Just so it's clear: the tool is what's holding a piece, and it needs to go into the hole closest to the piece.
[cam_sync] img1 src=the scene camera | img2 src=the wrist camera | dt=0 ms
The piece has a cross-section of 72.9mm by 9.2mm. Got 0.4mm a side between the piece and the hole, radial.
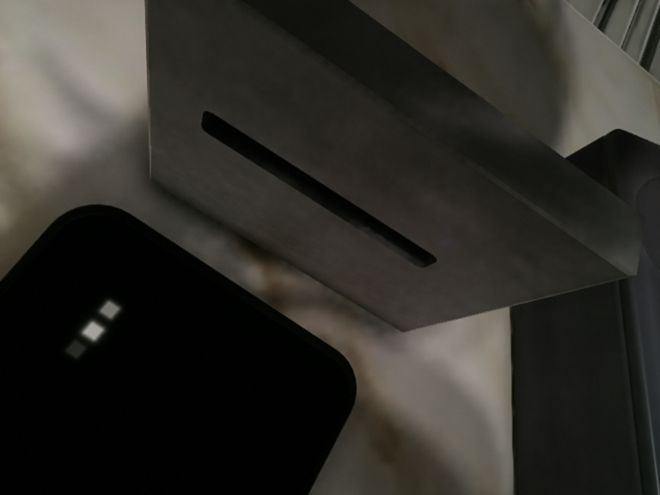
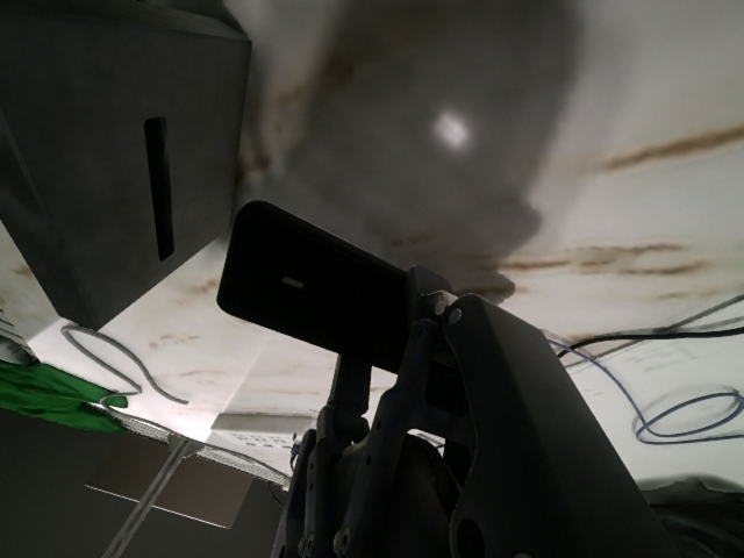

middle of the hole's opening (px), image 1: [321, 195]
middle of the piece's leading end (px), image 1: [237, 286]
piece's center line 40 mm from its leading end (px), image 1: [119, 460]
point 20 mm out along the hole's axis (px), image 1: [288, 254]
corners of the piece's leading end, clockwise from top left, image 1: [106, 196], [357, 362], [343, 359], [111, 207]
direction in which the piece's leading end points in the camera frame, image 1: [0.50, -0.81, 0.32]
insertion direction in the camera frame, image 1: [0.42, -0.80, 0.43]
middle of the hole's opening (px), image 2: [162, 201]
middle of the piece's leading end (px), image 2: [227, 258]
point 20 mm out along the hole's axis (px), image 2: [206, 223]
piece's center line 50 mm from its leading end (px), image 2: [325, 299]
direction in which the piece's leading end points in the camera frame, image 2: [-0.87, -0.41, -0.29]
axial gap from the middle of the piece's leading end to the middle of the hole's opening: 35.7 mm
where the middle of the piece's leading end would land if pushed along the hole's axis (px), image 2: [150, 221]
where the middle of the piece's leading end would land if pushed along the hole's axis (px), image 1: [308, 169]

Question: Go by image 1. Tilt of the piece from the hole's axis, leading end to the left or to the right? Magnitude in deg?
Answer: right, 3 degrees

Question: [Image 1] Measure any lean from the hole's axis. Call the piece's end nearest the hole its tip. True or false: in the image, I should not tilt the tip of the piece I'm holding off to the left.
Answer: False

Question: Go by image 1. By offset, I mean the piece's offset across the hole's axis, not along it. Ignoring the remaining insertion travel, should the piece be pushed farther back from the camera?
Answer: Yes.

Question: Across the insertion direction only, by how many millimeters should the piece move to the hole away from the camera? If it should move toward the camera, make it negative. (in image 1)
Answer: +7.6 mm

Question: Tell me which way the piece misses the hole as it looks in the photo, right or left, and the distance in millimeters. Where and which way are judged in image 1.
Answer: Left, 6.6 millimeters

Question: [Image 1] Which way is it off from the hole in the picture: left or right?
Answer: Left

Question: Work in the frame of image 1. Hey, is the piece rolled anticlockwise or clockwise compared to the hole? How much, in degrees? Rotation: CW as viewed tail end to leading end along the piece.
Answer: clockwise, 3 degrees

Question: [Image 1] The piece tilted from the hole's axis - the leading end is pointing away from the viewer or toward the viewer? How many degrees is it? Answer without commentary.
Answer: toward, 7 degrees

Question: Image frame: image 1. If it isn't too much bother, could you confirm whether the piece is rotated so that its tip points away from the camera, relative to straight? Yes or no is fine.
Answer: No
